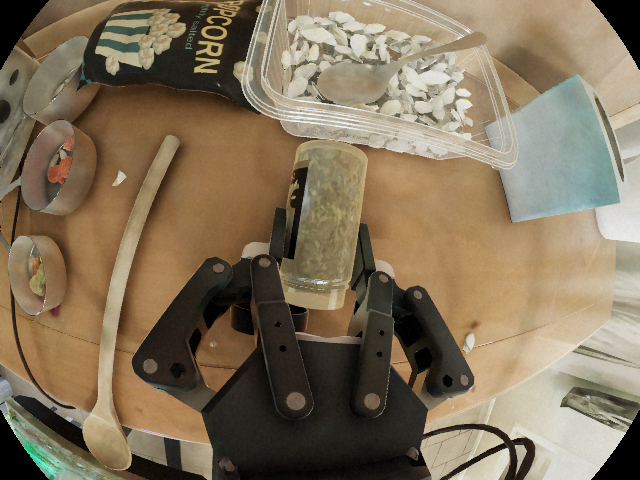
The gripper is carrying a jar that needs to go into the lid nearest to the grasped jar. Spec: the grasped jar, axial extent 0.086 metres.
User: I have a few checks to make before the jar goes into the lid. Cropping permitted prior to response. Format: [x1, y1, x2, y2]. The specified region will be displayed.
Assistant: [190, 130, 430, 370]
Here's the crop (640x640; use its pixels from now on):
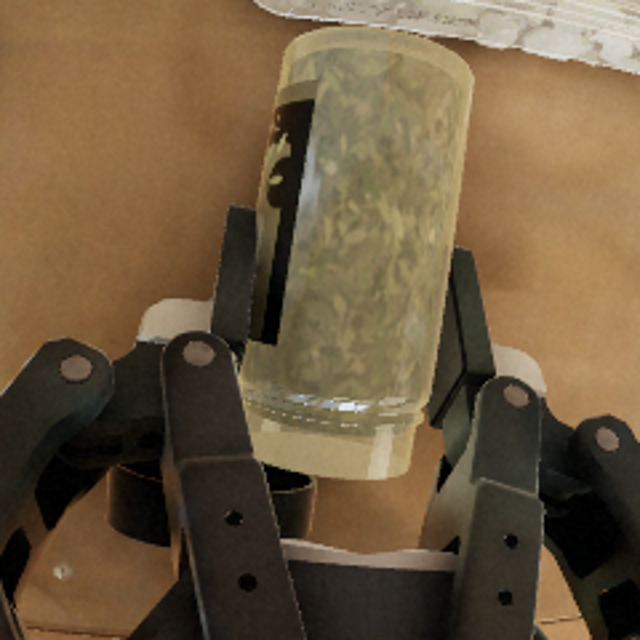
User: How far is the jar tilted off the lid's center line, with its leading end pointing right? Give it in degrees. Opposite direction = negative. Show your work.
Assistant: Leading end at (321, 453)
50 mm back along its center line: (355, 220)
If it were straight, that would be at (348, 222)
The difference has a component of 5.5 px right
At about 4.66 px/mm, that's 5.5 / 4.66 = 1.2 mm
Its back end leans asin(1.2 / 50) = 1° that way, so its leading end points left
Final answer: -1
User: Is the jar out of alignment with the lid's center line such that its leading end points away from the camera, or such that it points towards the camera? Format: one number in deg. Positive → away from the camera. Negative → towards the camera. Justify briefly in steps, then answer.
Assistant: If it were straight, the jar would be seen about 81° from end-on
It's seen about 77° from end-on
Its back end leans 81 - 77 = 4° towards the camera, so its leading end points away from the camera
Final answer: 4
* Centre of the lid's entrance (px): (213, 467)
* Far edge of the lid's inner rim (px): (222, 452)
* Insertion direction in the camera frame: [-0.12, 0.99, -0.09]
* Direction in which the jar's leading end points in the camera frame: [-0.15, 0.99, -0.02]
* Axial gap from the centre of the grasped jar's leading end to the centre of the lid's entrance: 5.9 mm
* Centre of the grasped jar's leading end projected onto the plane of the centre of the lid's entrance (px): (317, 480)
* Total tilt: 5 degrees
